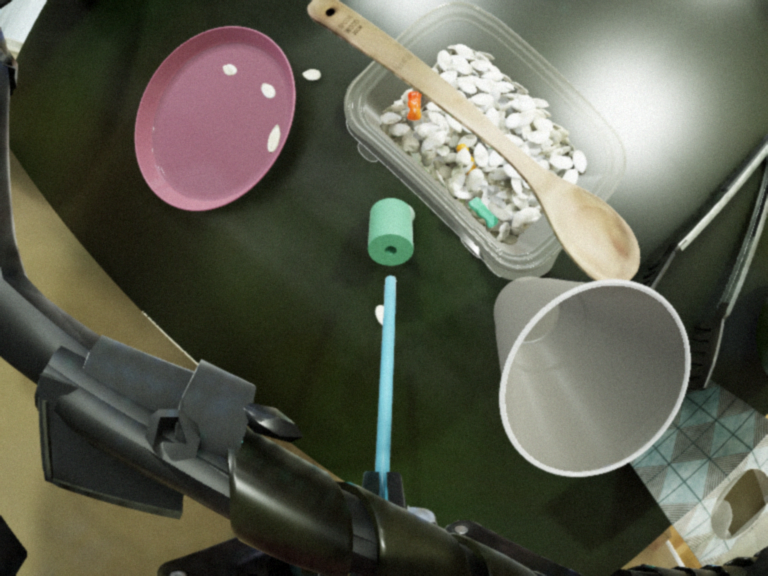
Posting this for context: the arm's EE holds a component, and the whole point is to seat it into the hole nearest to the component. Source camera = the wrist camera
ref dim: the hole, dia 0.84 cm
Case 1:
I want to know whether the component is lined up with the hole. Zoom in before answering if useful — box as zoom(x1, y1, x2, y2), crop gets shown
zoom(330, 210, 460, 340)
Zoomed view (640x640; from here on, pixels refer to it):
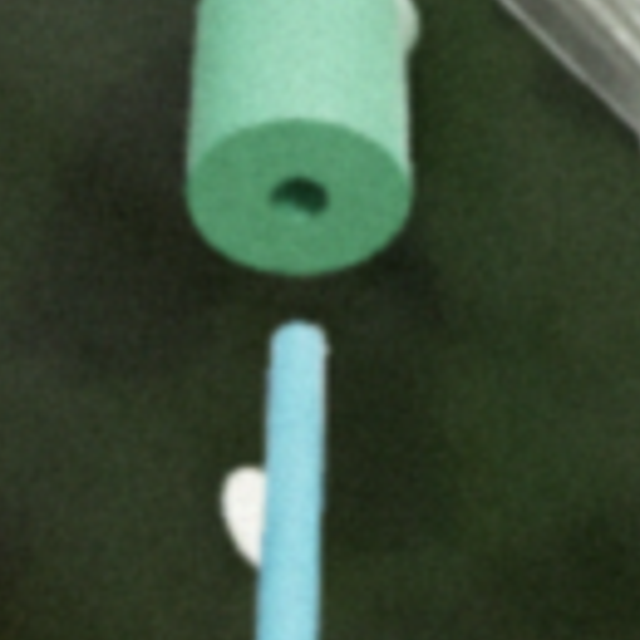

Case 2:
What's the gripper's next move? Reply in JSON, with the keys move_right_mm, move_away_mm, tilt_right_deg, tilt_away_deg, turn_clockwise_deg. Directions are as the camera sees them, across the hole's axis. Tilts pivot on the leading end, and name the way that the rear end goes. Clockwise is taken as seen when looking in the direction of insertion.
{"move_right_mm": -0.2, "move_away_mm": 6.1, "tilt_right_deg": 1, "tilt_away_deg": -1, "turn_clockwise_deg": 0}
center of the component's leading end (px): (298,337)
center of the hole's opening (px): (298,199)
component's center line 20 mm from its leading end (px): (293,465)
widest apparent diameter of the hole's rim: 60 px
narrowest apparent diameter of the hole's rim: 42 px
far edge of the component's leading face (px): (298,354)
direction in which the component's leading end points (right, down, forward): [0.04, -0.78, 0.62]
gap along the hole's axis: 0.0305 m
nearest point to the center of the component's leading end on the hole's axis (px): (296,368)
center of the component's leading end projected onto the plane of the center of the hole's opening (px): (300,167)
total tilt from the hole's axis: 2°
